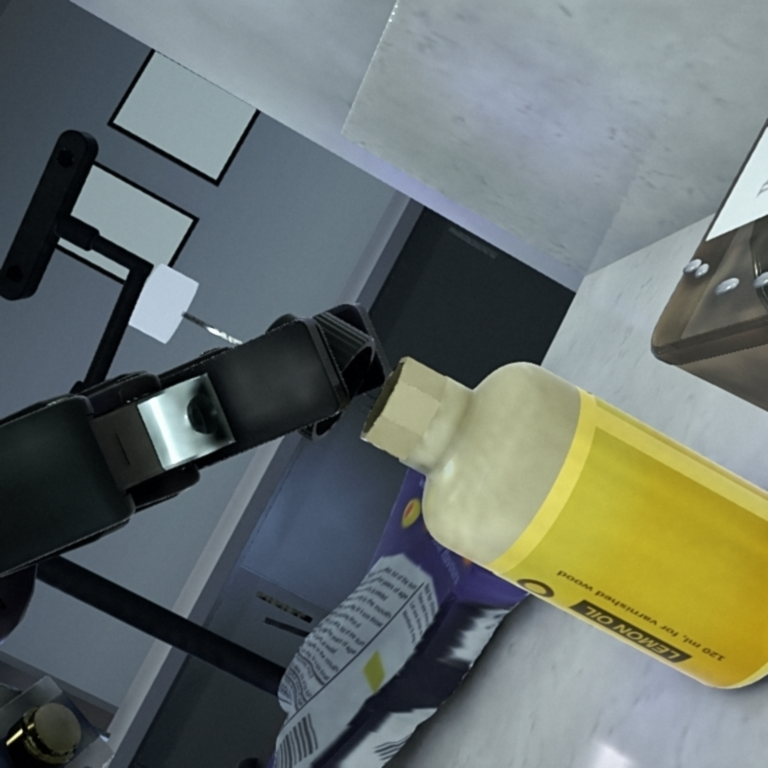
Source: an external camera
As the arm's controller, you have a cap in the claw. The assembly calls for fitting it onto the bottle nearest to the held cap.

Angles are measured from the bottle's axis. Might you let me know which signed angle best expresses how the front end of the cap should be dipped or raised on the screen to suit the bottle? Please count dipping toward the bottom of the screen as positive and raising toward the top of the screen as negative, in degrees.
-2°
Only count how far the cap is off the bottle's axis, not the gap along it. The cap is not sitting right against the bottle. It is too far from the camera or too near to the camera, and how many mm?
Too far from the camera, by 4.2 mm.
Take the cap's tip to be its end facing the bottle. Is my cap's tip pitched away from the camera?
No.
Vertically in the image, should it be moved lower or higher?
Higher
